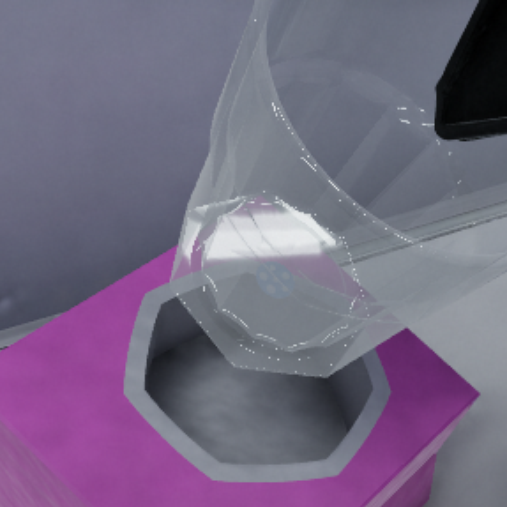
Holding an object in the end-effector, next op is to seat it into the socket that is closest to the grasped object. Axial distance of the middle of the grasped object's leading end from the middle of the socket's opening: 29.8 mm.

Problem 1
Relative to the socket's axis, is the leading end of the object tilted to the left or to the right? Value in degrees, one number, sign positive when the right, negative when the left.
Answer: -13

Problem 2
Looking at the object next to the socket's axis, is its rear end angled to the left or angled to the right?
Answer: Right

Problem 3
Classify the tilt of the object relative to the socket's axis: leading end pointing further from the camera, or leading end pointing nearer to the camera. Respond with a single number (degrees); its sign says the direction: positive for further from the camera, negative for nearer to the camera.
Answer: 5

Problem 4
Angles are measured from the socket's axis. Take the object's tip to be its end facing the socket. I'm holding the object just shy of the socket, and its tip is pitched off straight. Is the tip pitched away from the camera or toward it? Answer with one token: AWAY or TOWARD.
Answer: AWAY

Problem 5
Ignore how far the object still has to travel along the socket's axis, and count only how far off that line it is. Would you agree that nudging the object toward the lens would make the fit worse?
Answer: No

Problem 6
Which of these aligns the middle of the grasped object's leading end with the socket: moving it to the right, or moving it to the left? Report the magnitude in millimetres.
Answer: 5 mm right

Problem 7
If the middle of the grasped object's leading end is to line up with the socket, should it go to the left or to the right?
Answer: Right

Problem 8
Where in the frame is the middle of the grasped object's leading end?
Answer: x=273, y=281

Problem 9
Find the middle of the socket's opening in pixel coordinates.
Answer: x=260, y=366

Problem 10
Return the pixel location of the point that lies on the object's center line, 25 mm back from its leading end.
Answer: x=308, y=241

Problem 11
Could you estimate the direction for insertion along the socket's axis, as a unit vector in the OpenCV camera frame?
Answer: [-0.31, 0.48, 0.82]

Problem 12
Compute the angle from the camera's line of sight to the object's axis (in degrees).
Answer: 37

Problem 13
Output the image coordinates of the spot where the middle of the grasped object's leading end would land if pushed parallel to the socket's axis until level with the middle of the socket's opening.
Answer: x=255, y=337
